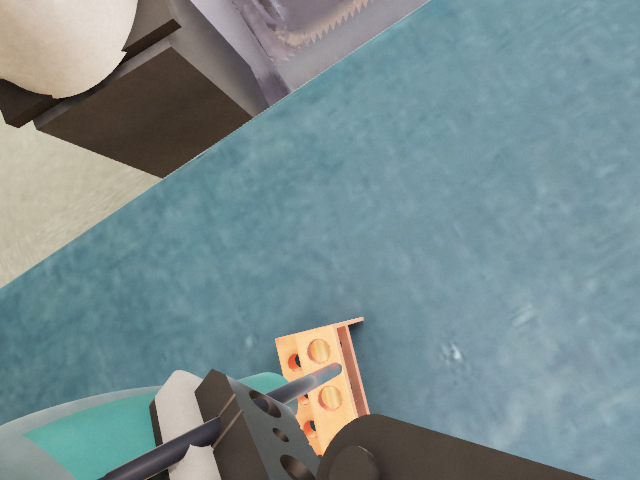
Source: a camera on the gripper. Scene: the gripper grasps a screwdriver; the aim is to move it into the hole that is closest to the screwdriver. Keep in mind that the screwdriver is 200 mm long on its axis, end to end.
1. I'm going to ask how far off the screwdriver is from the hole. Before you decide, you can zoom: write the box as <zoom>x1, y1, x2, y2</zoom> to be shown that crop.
<zoom>270, 280, 440, 450</zoom>
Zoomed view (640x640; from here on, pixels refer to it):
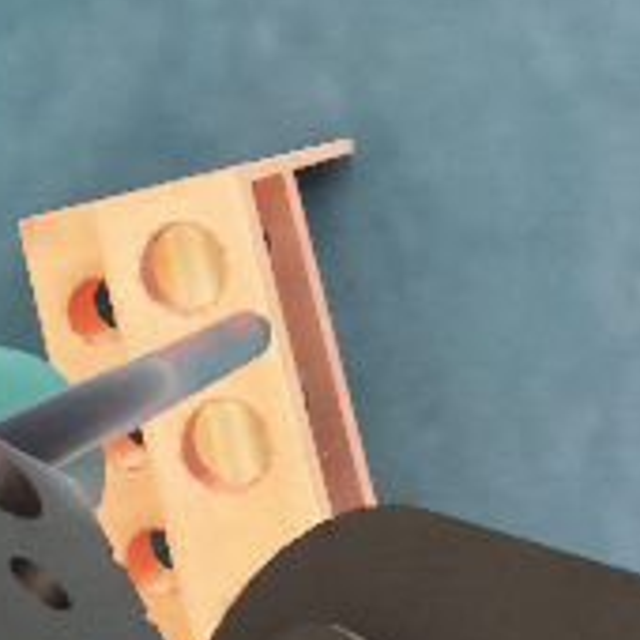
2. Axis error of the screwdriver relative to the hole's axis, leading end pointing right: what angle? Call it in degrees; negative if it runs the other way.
1
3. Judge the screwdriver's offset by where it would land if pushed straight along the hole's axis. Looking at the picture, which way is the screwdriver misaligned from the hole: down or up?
Down
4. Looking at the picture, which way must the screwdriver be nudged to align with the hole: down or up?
Up
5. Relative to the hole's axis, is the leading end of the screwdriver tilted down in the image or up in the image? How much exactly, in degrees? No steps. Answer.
Down, 1°
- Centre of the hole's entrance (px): [182, 268]
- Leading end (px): [264, 326]
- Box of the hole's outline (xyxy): [139, 223, 224, 313]
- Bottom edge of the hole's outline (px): [182, 313]
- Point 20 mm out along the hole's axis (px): [145, 283]
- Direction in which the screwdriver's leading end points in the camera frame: [0.26, 0.11, 0.96]
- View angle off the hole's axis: 15°
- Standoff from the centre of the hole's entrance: 39 mm
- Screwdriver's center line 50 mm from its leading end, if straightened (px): [159, 392]
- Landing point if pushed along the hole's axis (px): [320, 290]
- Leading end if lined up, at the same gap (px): [106, 300]
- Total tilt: 1°
